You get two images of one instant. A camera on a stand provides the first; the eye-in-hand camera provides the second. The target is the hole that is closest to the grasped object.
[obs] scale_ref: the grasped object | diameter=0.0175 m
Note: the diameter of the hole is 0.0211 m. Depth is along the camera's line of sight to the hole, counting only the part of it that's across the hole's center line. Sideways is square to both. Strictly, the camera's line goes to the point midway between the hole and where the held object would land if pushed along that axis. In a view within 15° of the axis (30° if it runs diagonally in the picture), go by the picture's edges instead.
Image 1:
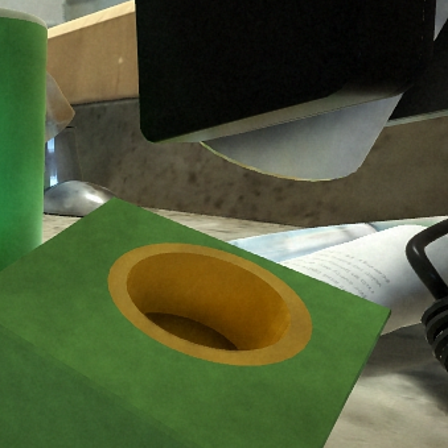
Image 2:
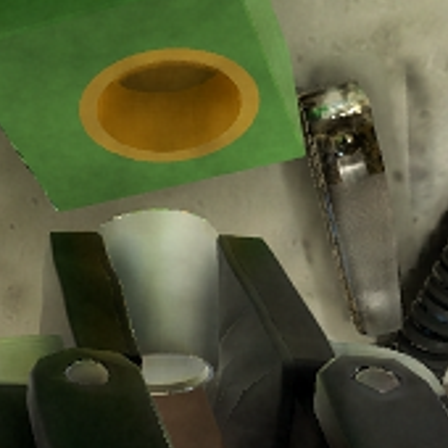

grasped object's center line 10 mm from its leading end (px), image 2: (157, 305)
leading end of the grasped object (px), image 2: (153, 239)
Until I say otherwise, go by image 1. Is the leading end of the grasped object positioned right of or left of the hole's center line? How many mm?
1.0 mm left
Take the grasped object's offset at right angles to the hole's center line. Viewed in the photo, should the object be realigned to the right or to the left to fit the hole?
Right
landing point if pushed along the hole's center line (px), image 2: (145, 112)
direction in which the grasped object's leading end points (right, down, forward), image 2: [0.01, -0.84, 0.55]
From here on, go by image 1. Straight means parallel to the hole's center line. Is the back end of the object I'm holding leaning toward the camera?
Yes.
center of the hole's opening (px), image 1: (205, 296)
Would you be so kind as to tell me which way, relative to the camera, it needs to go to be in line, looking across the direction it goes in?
Away from the camera
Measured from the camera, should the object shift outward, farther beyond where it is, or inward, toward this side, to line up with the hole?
Outward
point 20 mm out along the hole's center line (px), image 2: (177, 220)
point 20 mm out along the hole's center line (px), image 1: (272, 155)
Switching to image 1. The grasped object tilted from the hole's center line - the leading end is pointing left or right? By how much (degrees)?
4.2 degrees left
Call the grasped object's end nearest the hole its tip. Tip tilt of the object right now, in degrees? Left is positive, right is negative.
+4.2°
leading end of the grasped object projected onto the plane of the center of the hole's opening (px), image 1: (191, 306)
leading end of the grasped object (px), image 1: (267, 139)
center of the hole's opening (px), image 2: (168, 108)
